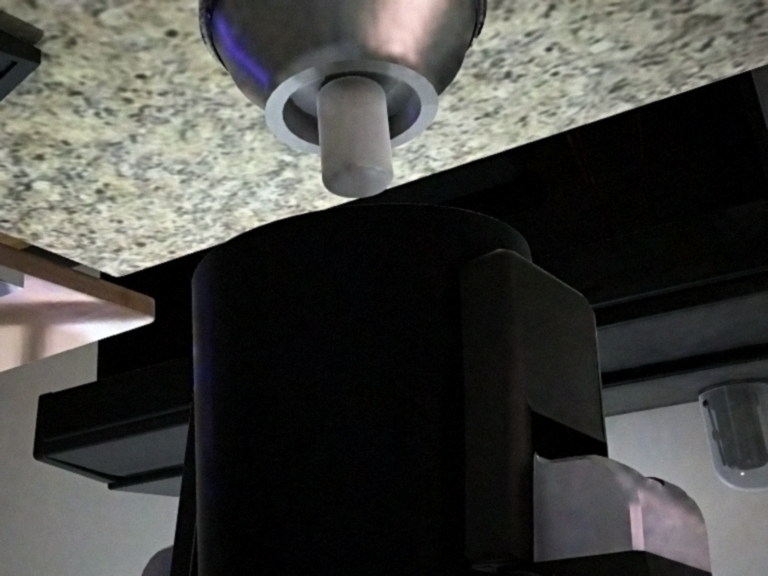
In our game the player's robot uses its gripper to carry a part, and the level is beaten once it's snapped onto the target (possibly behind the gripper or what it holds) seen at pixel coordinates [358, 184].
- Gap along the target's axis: 18.6 mm
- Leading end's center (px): (362, 278)
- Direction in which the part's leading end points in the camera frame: [-0.10, -0.93, 0.35]
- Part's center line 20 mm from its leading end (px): (375, 406)
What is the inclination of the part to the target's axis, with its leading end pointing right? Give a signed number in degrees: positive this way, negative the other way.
0
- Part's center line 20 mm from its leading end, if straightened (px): (373, 406)
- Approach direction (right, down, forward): [-0.09, -0.93, 0.36]
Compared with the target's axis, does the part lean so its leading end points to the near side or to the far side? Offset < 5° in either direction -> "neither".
neither
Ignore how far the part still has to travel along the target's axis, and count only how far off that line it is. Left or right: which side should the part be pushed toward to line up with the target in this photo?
right
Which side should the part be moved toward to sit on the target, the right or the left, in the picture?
right
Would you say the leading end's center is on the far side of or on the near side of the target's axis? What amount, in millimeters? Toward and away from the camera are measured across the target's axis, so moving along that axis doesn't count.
Near side, 4.7 mm
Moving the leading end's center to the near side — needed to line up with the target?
No
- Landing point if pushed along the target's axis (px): (353, 171)
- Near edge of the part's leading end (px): (355, 204)
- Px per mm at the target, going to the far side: 2.8
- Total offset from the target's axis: 4.7 mm
